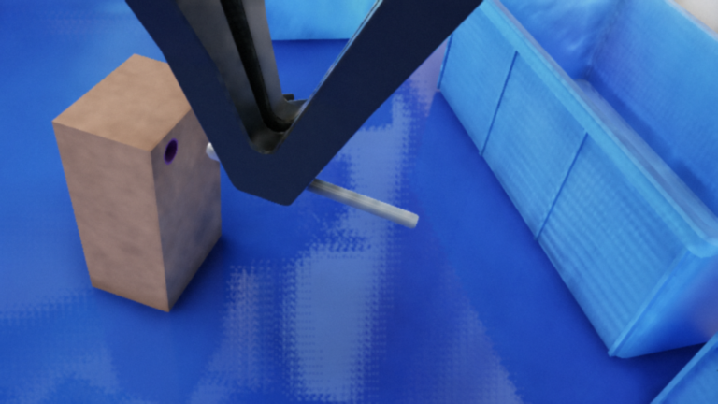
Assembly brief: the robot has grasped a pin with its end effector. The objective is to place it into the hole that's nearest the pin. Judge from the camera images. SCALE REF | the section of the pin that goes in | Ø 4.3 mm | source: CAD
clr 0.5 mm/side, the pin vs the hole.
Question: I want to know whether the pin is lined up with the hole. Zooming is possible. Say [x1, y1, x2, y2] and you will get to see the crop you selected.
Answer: [100, 10, 370, 280]
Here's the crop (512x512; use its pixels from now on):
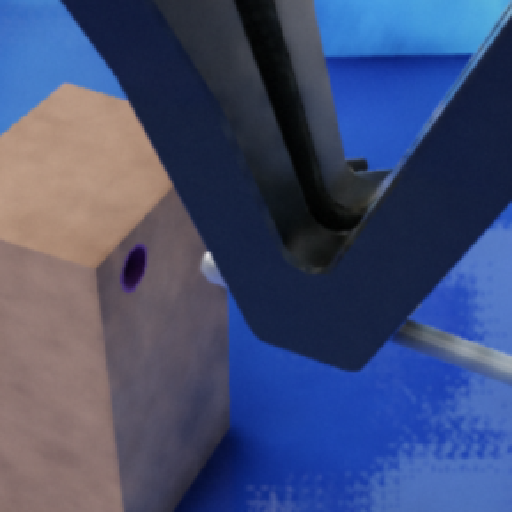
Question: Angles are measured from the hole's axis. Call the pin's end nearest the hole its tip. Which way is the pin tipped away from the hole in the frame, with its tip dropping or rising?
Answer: rising
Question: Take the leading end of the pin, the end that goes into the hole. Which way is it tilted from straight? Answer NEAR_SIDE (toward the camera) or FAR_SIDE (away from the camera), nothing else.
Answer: NEAR_SIDE
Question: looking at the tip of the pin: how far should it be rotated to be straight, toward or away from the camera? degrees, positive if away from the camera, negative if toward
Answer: +2°
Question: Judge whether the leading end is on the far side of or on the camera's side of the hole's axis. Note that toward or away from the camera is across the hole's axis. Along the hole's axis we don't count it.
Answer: Camera's side
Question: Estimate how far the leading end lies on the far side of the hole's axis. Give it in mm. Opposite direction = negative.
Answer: -4
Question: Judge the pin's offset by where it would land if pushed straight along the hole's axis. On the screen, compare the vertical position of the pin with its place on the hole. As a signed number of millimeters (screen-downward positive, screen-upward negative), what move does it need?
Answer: +3 mm
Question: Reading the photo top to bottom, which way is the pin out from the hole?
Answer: Toward the top
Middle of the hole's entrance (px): (134, 268)
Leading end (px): (204, 259)
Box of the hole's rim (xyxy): [123, 247, 145, 288]
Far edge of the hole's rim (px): (143, 270)
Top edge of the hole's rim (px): (141, 246)
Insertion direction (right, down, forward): [-0.95, -0.29, 0.12]
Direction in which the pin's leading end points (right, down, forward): [-0.94, -0.34, 0.08]
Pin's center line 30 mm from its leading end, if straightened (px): (451, 335)
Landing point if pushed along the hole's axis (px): (129, 236)
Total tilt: 4°
